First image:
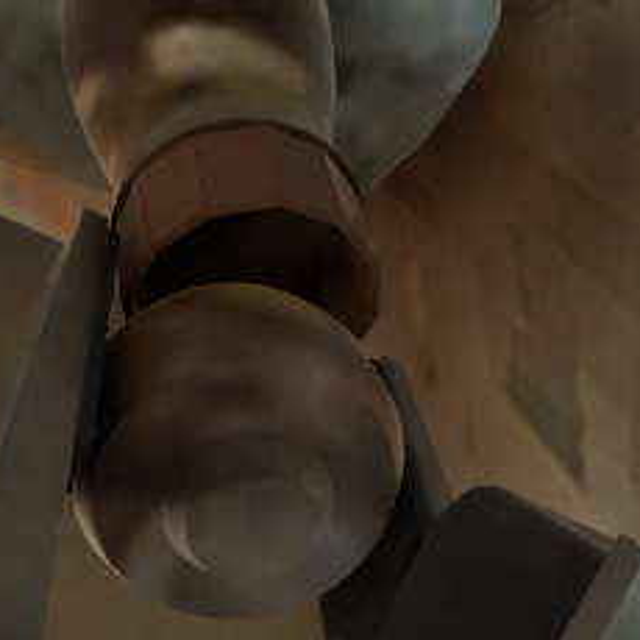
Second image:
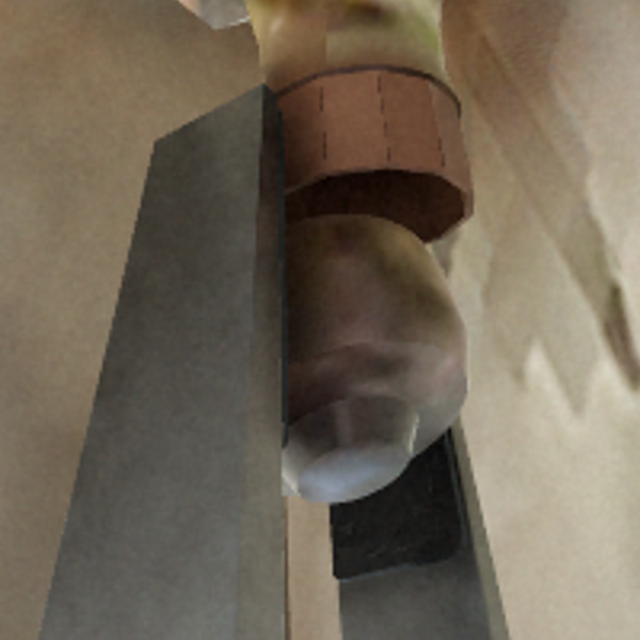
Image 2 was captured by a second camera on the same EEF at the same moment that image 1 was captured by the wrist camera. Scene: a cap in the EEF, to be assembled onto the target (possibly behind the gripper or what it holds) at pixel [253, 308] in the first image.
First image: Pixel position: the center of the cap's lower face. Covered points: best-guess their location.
[226, 419]
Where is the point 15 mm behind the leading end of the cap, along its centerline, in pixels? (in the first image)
[240, 476]
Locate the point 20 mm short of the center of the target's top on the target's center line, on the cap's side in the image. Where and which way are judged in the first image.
[275, 412]
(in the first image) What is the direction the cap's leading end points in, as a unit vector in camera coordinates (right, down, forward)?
[-0.13, -0.46, 0.88]
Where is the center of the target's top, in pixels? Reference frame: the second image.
[368, 217]
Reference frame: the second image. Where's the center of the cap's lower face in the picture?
[315, 301]
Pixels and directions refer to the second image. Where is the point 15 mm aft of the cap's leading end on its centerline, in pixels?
[335, 390]
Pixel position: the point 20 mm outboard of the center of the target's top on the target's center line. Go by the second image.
[381, 345]
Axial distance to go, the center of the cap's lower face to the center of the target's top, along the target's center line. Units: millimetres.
10.7 mm
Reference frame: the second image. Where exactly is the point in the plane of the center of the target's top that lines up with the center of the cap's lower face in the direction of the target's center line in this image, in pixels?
[312, 238]
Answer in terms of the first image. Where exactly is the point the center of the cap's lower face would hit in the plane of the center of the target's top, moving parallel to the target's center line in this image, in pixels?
[217, 366]
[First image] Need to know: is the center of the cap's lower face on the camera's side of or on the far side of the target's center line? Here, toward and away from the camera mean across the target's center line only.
Far side
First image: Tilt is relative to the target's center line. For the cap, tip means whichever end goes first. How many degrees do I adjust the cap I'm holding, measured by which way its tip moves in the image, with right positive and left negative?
2.7°
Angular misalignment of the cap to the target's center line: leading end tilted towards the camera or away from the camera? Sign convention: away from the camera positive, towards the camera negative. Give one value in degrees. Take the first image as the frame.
18.6
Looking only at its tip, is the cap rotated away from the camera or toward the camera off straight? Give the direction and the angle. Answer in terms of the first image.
Away from the camera, 18.6°
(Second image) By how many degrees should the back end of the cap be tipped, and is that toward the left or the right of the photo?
9.3°, toward the left.
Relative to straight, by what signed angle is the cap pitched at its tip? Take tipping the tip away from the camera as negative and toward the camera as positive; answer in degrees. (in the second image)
-16.3°
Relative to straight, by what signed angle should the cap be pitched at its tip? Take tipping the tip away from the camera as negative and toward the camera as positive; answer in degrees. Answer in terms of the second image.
+16.3°
